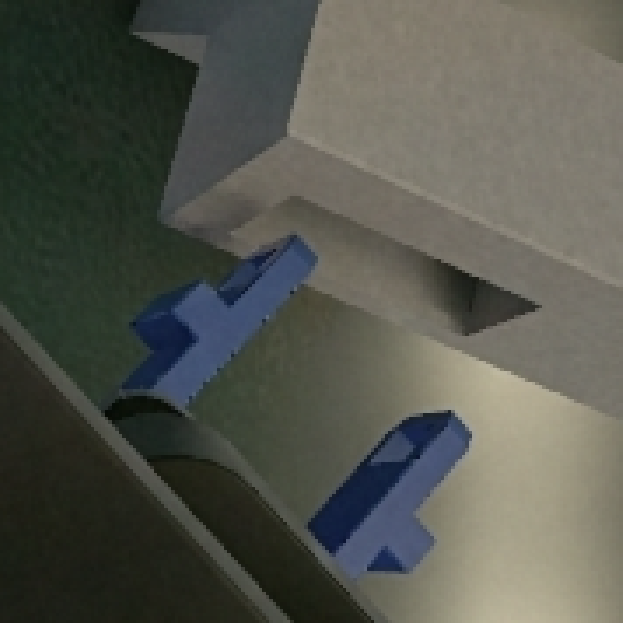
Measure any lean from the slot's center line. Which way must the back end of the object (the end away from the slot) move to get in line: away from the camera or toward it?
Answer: Away from the camera
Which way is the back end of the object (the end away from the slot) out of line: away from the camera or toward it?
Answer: Toward it
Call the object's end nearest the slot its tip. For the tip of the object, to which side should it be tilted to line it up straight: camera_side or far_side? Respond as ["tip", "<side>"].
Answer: ["tip", "camera_side"]
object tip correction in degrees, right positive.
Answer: -27
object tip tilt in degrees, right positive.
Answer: 27
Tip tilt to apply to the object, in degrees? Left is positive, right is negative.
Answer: +27°
